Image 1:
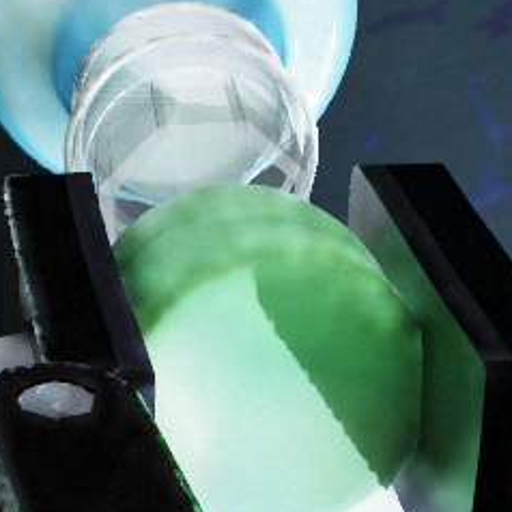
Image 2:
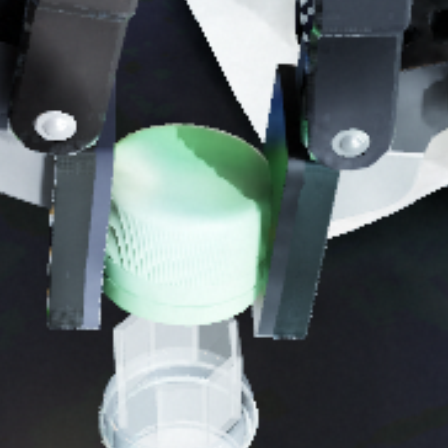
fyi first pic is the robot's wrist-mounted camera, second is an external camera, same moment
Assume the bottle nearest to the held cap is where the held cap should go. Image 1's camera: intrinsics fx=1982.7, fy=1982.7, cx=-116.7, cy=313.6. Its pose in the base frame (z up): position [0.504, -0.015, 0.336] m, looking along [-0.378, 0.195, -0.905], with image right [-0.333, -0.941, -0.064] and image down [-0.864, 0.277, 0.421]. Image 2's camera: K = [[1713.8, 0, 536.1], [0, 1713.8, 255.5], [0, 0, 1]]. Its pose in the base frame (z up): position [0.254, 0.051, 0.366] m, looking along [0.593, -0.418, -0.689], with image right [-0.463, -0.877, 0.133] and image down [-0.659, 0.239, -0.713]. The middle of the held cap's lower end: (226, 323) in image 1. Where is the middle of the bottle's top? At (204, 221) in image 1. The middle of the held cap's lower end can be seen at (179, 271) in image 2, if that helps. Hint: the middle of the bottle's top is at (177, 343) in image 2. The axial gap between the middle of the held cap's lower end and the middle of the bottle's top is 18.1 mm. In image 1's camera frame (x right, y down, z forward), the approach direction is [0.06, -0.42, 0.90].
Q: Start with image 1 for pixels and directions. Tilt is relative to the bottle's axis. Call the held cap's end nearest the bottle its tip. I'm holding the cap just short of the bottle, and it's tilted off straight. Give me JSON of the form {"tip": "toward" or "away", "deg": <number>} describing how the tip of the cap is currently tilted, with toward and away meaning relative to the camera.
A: {"tip": "away", "deg": 4.1}

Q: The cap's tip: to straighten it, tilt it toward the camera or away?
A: Toward, by 4.1°.

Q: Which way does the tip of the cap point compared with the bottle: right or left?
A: Left

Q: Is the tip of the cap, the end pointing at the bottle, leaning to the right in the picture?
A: No

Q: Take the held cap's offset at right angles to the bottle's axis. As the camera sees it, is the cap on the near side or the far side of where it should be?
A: the far side

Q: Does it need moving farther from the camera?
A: No.
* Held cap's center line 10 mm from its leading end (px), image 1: (250, 364)
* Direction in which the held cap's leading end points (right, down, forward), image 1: [-0.03, -0.33, 0.94]
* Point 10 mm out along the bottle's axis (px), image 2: (176, 299)
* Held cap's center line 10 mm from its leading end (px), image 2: (185, 218)
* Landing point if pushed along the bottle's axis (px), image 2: (180, 352)
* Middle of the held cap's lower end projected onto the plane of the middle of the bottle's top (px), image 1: (208, 240)
